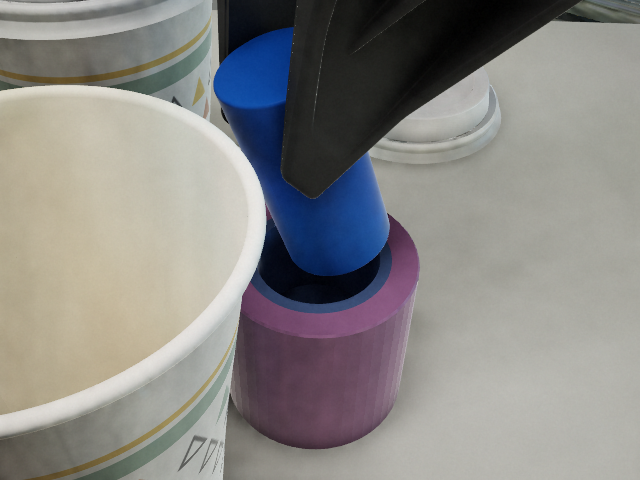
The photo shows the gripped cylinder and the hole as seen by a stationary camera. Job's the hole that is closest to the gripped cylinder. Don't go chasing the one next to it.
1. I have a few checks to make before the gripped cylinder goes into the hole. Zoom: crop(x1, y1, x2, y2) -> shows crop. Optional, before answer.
crop(200, 0, 590, 390)
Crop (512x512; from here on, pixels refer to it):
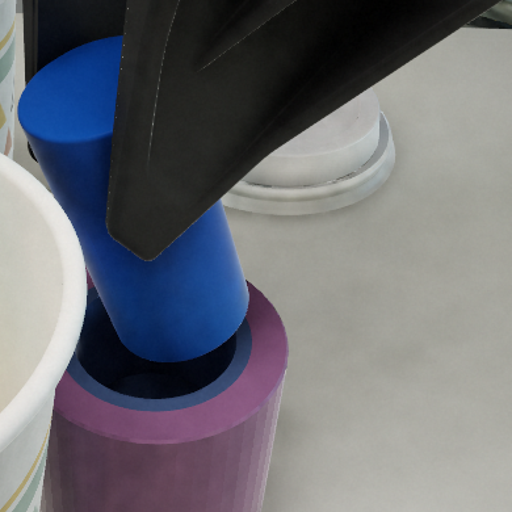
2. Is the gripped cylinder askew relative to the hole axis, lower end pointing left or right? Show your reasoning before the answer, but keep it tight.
Lower end at [181, 309]
50 mm back along its center line: [113, 125]
If it were straight, that would be at [193, 107]
The difference has a component of 79.4 px left
At about 5.6 px/mm, that's 79.4 / 5.6 = 14.2 mm
Its upper end leans asin(14.2 / 50) = 16° that way, so its lower end points right
Answer: right
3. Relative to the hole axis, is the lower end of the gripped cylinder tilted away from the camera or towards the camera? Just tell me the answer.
away
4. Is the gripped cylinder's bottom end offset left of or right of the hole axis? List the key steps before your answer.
Lower end at [181, 309], hole at [155, 336]
Gap along the axis ≈ 5.6 mm
Pushed straight in, it lands at [180, 327]
Its miss has a component of 25.2 px right
Scale that way ≈ 4.56 px/mm
Offset = 25.2 / 4.56 = 5.5 mm
Answer: right
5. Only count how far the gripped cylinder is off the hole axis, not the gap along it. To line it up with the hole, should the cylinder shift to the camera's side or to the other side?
the camera's side
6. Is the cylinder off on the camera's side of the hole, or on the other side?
the other side
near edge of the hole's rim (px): [151, 399]
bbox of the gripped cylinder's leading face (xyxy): [116, 259, 249, 363]
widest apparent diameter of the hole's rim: 163 px
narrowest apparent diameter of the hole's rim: 117 px
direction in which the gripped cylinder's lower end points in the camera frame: [0.26, 0.65, 0.71]
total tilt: 17 degrees
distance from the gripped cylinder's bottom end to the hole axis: 6.4 mm
